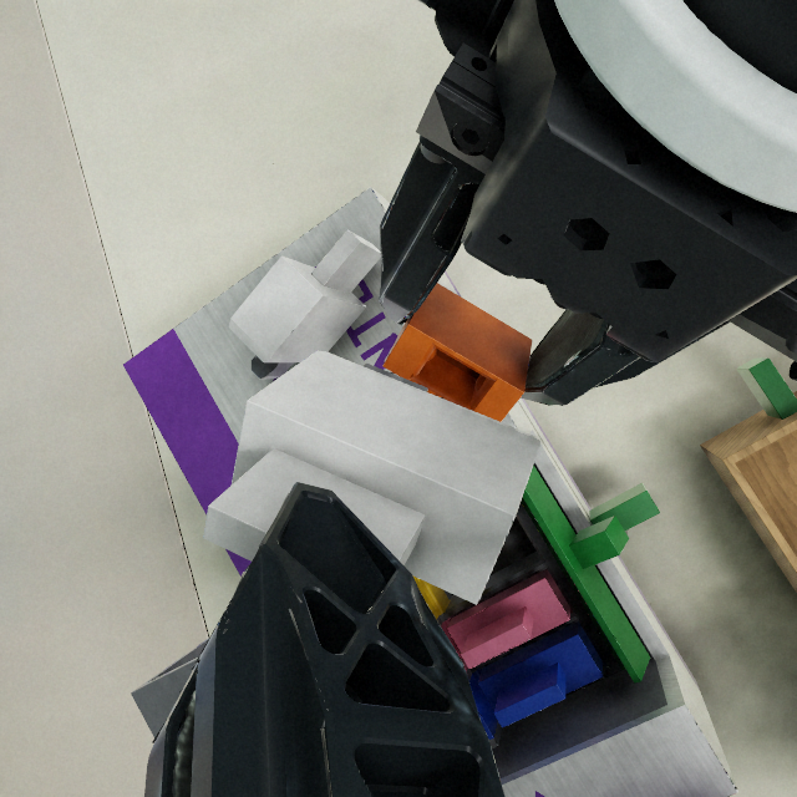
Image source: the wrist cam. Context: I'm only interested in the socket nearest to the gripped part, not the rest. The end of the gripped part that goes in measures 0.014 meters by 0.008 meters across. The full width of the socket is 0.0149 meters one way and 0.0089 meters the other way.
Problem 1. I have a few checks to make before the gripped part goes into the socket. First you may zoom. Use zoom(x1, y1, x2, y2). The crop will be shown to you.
zoom(190, 210, 680, 700)
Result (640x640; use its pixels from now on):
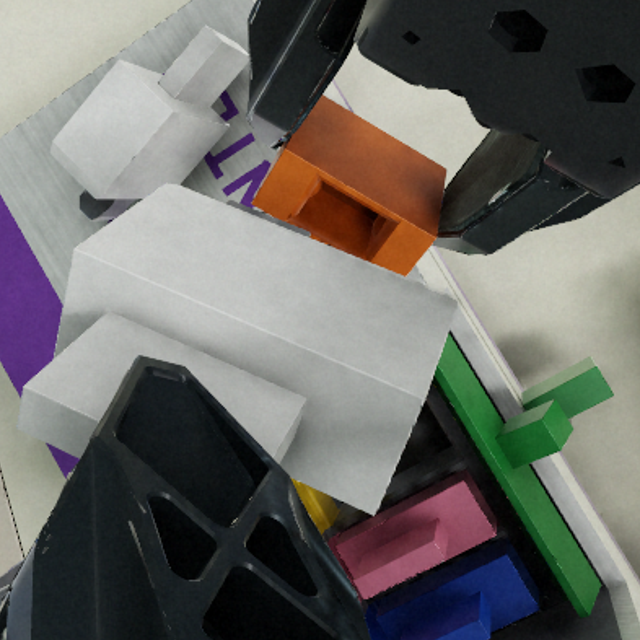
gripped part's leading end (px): (269, 230)
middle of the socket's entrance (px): (342, 220)
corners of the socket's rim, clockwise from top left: (317, 177), (394, 222), (365, 260), (291, 217)
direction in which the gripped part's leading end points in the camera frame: [0.33, -0.37, 0.87]
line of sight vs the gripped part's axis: 29 degrees
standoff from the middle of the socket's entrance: 22.4 mm
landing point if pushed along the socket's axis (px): (298, 165)
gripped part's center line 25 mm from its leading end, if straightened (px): (227, 326)
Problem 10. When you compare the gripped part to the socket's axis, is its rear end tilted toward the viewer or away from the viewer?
toward
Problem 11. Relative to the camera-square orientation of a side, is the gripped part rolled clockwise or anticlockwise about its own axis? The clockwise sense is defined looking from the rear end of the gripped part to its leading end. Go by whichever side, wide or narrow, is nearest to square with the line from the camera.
anticlockwise
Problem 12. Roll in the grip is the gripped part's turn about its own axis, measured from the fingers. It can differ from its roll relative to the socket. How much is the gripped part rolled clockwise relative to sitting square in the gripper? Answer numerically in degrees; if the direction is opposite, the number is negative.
-13
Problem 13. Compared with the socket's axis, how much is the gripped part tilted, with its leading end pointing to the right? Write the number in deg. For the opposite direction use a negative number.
9
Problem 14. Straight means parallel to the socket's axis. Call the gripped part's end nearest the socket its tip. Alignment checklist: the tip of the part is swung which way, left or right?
right
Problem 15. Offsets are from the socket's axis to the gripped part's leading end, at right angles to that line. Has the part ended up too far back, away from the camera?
No
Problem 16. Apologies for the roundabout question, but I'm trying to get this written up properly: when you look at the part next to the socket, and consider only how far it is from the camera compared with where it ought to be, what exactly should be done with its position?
Move it farther from the camera
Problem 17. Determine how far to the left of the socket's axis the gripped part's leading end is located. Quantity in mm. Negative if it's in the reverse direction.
10.9
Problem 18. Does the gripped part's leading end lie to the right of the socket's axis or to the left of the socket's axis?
left
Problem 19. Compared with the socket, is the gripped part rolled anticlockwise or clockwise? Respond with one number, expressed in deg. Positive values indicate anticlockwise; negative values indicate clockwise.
14
